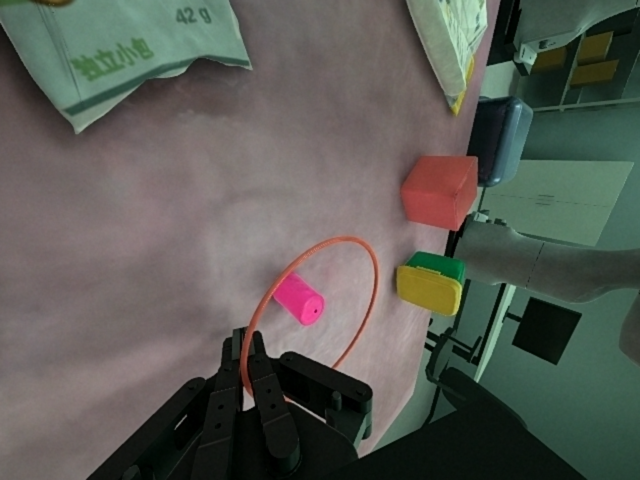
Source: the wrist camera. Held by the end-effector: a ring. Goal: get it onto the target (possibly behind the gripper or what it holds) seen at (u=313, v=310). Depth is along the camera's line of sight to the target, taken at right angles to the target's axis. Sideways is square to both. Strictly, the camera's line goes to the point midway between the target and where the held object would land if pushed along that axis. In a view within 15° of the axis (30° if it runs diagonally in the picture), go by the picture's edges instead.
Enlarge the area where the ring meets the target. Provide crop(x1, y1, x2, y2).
crop(170, 220, 420, 470)
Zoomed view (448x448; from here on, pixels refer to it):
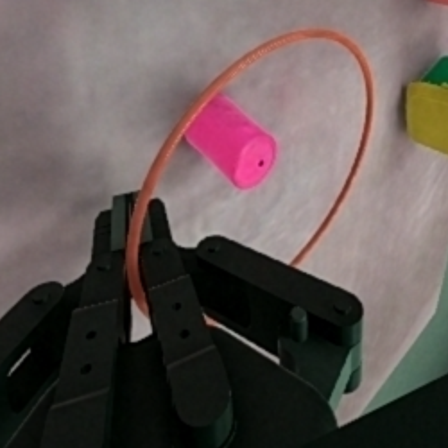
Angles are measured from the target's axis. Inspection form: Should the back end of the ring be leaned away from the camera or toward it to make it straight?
The back end should be leaned 2° toward the camera.
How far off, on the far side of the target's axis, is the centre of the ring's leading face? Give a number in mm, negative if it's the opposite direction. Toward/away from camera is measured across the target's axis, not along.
8.1
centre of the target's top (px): (256, 162)
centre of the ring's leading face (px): (275, 177)
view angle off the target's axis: 53°
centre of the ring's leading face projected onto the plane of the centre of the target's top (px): (264, 169)
